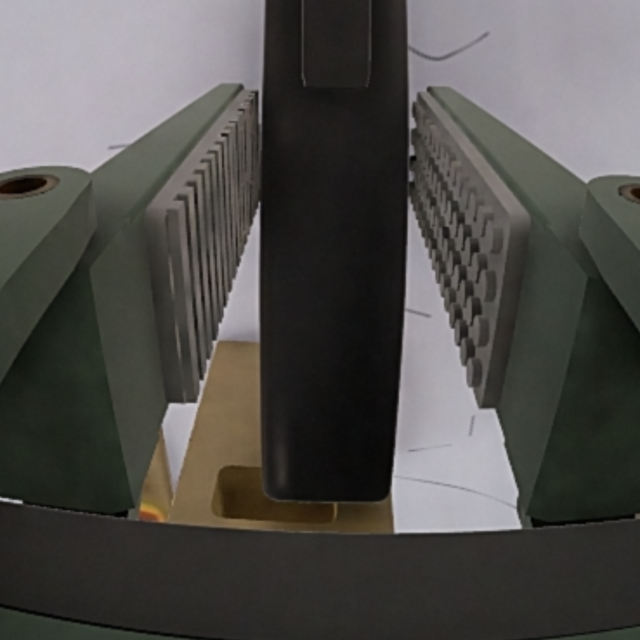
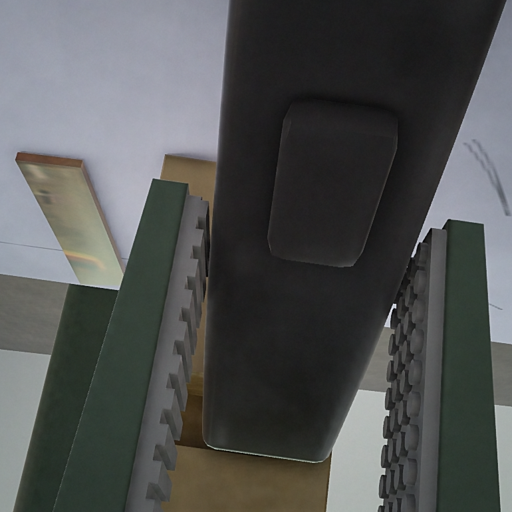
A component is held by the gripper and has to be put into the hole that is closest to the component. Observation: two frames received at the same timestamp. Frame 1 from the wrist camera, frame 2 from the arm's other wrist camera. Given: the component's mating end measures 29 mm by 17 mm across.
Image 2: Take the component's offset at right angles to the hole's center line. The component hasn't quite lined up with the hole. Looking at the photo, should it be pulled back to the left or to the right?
It should be pulled back to the left.
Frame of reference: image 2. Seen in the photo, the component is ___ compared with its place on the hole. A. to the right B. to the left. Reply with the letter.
A
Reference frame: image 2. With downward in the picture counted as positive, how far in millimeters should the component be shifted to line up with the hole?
-3.2 mm
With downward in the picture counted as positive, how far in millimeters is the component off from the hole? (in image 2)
+3.2 mm
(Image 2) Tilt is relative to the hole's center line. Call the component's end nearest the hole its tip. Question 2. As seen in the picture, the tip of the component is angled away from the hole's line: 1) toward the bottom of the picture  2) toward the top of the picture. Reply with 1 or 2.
1
